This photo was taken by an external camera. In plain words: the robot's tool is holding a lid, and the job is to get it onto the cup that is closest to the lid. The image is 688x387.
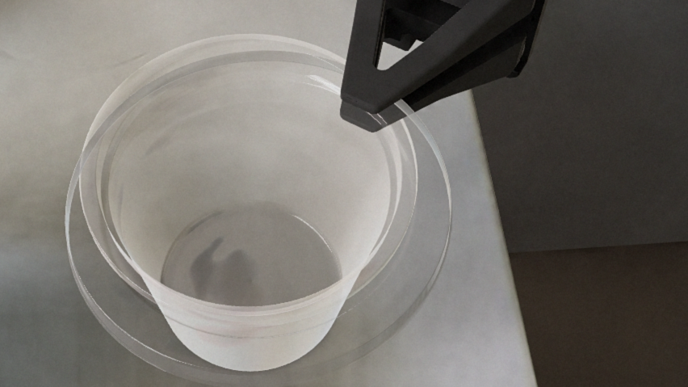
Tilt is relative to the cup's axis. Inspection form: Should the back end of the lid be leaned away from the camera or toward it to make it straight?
The back end should be leaned 4° toward the camera.
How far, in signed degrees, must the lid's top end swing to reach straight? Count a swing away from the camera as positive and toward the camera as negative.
-4°
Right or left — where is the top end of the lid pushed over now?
It is pushed over to the left.
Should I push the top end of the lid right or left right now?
Right
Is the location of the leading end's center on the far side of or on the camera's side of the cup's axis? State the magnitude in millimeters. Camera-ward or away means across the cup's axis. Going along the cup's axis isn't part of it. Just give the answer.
22.4 mm to the camera's side
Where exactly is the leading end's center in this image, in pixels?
(259, 202)
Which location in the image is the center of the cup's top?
(250, 162)
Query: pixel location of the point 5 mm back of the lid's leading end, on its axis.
(258, 194)
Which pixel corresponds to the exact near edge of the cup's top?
(250, 323)
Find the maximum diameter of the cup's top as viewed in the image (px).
338
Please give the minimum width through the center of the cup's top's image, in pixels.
287
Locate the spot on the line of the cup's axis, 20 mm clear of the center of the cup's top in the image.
(250, 130)
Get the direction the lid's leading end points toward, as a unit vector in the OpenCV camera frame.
[0.02, 0.59, 0.81]
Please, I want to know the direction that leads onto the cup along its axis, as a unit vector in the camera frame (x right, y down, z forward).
[-0.05, 0.53, 0.85]
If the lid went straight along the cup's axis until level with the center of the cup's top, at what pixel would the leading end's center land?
(259, 218)
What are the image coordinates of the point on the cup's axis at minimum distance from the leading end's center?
(250, 145)
